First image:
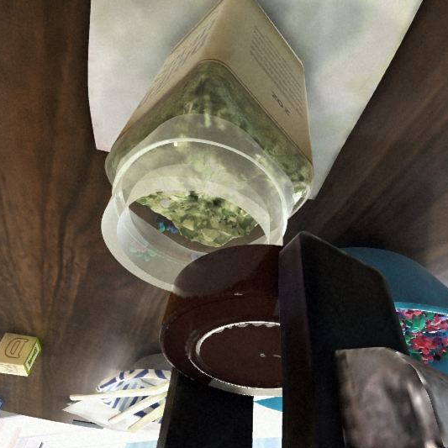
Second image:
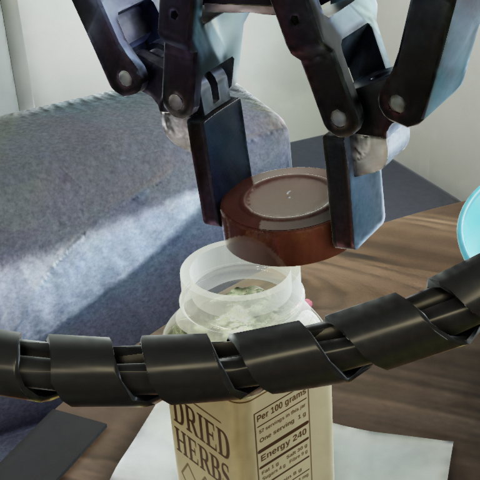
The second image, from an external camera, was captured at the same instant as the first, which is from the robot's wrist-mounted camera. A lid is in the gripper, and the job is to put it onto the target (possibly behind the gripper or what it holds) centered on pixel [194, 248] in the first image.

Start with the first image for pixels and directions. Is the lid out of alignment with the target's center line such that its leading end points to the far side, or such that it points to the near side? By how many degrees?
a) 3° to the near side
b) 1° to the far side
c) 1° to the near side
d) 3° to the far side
d

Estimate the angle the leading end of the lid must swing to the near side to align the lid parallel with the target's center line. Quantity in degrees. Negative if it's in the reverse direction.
3

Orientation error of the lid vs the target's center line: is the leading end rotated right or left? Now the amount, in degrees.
right, 1°

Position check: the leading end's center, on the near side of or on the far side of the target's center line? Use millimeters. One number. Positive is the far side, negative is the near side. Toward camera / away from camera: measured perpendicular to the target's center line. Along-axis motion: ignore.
15.0

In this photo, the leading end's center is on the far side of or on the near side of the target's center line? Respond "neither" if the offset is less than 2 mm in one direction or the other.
far side

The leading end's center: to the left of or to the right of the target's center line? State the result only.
right
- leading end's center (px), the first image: (264, 308)
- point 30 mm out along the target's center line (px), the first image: (159, 394)
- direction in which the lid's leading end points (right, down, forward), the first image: [0.04, -0.69, 0.73]
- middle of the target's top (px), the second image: (240, 268)
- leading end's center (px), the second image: (293, 231)
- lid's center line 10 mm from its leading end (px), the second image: (290, 203)
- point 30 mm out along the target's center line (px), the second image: (234, 181)
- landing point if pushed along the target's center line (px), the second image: (293, 240)
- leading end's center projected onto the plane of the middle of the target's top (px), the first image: (265, 296)
